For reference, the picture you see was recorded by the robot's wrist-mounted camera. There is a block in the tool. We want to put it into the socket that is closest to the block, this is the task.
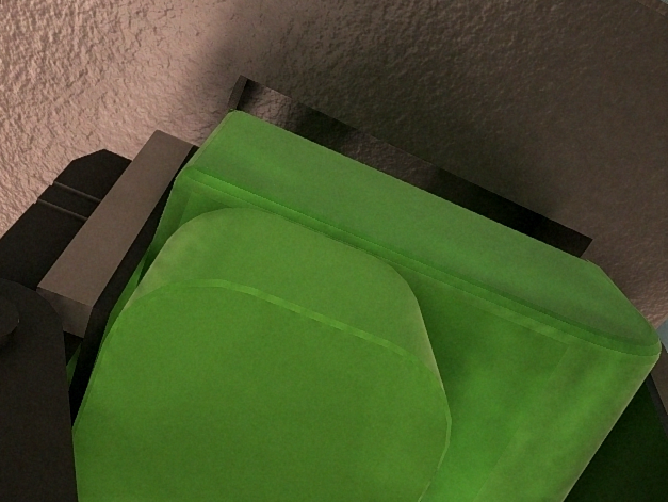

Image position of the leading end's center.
[338, 353]

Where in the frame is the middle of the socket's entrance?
[340, 299]

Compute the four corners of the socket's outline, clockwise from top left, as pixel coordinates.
[238, 73], [594, 239], [413, 461], [133, 349]

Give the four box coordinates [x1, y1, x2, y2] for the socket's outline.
[133, 73, 594, 461]

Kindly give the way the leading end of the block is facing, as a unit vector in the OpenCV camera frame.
[0.00, -0.34, 0.94]

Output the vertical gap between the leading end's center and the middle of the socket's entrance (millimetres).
15 mm

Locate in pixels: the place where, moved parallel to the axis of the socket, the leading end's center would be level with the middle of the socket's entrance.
[346, 299]

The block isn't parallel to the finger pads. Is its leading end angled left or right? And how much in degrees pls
0 degrees

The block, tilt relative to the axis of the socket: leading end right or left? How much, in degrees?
Left, 5 degrees

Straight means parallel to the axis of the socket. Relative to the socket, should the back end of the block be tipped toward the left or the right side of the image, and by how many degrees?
Toward the left side, 5 degrees

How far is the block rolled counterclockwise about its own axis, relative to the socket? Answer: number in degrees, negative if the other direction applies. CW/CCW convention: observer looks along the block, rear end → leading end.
+1

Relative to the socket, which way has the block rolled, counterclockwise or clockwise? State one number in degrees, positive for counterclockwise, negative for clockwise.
+1

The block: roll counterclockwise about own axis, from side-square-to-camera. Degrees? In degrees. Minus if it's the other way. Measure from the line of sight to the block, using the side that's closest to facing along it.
-26

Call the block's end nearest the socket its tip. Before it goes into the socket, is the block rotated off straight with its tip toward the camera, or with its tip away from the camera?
It's rotated with its tip away from the camera.
